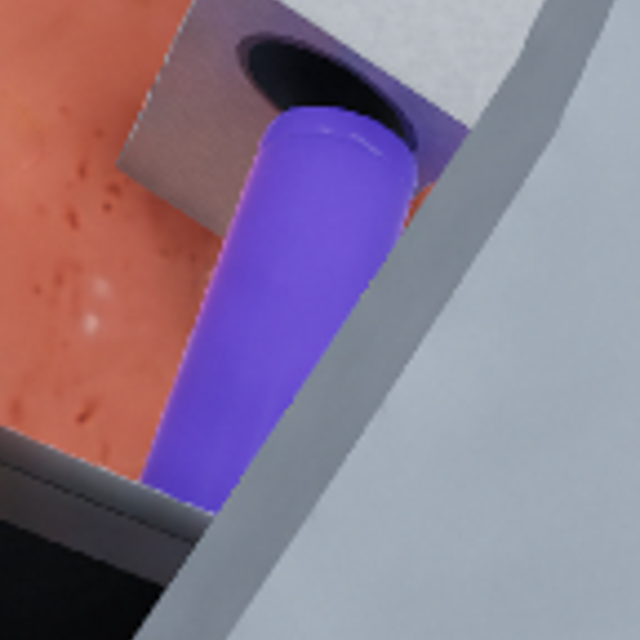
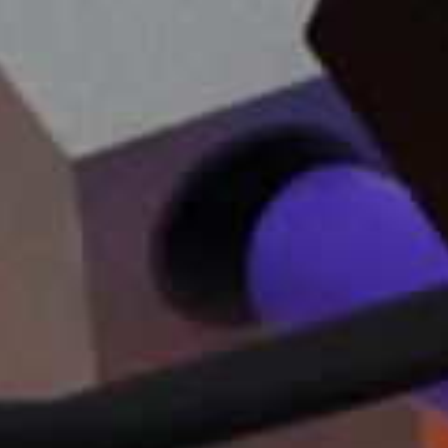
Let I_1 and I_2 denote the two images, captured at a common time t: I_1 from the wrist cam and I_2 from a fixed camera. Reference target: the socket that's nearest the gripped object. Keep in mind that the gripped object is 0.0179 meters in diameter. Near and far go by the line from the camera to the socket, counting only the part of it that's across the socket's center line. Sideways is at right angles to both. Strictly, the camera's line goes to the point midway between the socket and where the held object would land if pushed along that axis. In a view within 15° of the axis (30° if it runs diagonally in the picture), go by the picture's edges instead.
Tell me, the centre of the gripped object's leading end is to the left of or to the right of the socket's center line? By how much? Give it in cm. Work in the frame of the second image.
right, 0.29 cm
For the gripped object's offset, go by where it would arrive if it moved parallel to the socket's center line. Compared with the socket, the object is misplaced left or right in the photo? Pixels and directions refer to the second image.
Right
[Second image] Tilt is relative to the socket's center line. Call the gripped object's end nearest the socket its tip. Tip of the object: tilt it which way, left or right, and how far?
16° to the right
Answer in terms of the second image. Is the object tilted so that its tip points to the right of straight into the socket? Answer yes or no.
no
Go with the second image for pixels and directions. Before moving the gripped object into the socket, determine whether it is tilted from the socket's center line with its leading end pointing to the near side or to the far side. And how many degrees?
far side, 9°
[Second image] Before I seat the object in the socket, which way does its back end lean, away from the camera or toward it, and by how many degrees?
Toward the camera, by 9 degrees.
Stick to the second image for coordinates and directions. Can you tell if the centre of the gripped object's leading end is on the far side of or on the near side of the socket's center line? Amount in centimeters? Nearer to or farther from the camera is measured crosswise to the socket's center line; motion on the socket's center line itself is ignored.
far side, 0.51 cm
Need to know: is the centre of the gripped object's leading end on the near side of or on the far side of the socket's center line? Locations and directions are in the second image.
far side
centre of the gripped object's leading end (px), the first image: (342, 151)
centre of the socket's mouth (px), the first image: (325, 100)
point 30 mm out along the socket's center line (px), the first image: (183, 325)
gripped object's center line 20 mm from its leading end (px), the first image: (293, 301)
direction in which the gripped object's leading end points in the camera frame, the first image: [0.25, -0.80, 0.54]
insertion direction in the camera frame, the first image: [0.49, -0.80, 0.35]
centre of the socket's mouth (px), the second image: (260, 226)
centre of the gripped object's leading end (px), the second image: (320, 252)
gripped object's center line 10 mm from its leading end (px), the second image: (380, 281)
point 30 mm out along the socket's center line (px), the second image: (401, 403)
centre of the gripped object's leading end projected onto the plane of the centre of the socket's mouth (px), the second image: (308, 237)
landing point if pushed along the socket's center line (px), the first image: (353, 132)
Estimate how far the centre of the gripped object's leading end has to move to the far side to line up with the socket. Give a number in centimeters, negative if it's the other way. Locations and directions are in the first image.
-0.37
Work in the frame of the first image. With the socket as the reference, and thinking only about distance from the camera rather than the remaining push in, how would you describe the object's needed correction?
Closer to the camera
